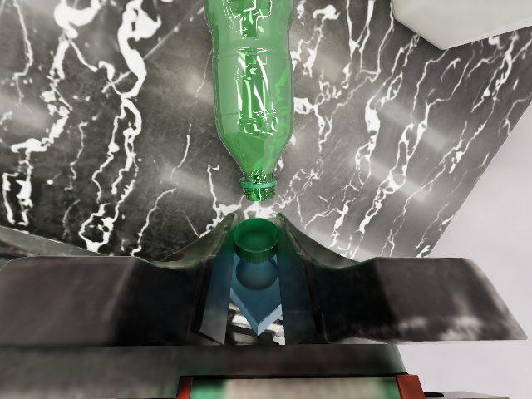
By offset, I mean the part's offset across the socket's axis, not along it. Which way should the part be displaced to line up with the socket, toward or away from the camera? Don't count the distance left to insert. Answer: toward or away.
away

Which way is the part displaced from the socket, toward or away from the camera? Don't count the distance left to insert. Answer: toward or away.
toward

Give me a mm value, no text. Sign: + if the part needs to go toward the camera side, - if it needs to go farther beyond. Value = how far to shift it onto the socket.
-5.2
